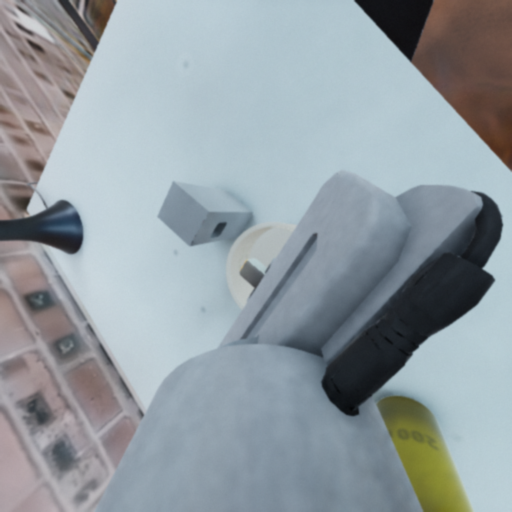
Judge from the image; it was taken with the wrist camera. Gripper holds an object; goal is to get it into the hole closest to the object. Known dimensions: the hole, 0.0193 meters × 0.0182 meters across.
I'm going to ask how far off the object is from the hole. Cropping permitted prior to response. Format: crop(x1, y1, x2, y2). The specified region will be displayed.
crop(170, 180, 300, 310)
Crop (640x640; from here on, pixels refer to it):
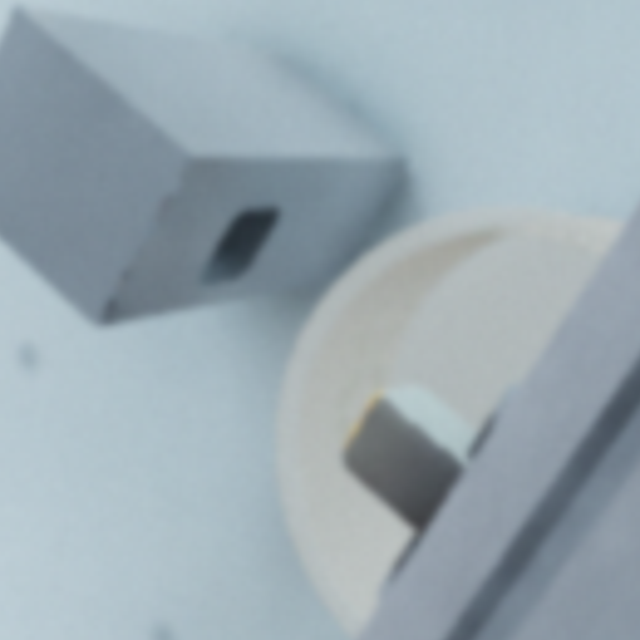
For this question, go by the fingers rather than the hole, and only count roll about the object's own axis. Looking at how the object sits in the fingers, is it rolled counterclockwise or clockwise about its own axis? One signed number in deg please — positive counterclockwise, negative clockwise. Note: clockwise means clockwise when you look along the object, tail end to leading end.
0
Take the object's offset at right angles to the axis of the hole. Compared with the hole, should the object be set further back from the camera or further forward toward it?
Further back
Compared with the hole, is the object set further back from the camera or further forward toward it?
Further forward
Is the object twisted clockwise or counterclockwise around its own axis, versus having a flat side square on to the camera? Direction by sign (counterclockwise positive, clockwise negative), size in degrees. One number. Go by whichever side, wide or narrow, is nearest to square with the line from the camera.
26
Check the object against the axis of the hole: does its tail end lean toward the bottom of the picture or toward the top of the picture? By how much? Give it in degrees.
1 deg up
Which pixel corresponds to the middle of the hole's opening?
(240, 246)
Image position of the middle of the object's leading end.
(373, 418)
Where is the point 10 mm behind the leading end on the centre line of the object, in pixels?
(412, 451)
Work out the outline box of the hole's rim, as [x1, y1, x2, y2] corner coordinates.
[199, 208, 279, 285]
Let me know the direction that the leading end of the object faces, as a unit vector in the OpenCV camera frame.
[-0.73, -0.60, 0.34]
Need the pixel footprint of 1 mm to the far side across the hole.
2.0
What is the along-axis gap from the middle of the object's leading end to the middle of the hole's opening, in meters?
0.0473
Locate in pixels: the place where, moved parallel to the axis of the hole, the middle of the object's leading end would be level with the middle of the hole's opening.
(197, 263)
